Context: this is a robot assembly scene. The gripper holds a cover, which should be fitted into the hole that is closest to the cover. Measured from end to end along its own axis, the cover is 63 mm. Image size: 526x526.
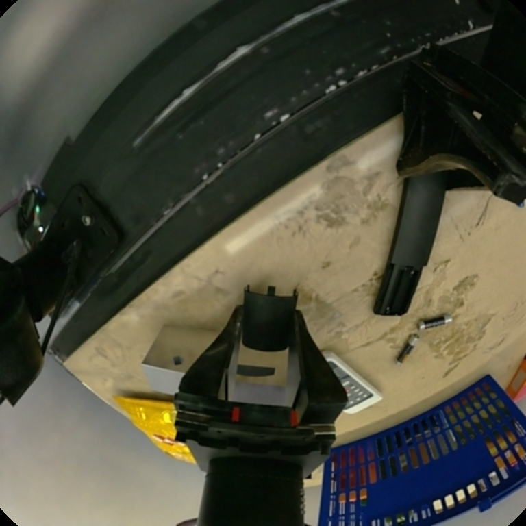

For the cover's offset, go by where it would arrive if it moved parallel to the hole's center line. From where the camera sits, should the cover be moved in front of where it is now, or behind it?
in front
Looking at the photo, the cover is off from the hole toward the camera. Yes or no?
No
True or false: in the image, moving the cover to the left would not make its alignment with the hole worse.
True
